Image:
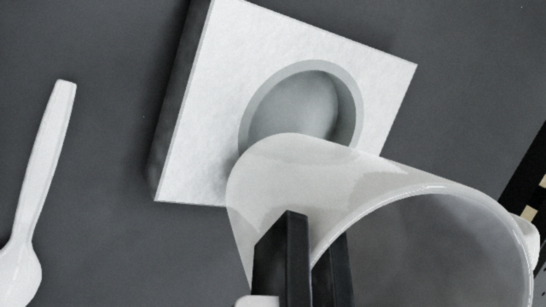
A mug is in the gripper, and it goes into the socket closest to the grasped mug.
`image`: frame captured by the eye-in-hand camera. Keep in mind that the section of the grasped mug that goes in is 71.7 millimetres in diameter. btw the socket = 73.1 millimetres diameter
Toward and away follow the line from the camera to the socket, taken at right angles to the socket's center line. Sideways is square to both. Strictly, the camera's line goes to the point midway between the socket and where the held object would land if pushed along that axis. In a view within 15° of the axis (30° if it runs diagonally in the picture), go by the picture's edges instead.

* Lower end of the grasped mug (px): (285, 192)
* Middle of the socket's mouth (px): (304, 131)
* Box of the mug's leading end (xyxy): [225, 132, 342, 249]
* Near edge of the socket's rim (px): (265, 94)
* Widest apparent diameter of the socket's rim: 125 px
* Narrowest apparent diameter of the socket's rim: 98 px
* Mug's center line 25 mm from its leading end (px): (300, 207)
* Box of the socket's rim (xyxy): [247, 70, 356, 186]
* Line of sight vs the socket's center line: 38°
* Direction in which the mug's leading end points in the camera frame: [-0.27, -0.21, 0.94]
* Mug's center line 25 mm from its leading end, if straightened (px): (308, 215)
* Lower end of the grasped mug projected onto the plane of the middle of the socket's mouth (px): (271, 178)

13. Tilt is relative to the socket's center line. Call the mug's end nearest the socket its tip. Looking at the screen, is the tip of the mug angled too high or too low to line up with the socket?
Too low

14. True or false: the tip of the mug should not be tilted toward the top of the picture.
False

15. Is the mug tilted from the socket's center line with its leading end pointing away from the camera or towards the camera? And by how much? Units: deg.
16° away

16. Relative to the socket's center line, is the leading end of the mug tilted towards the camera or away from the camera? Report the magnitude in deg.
16° away
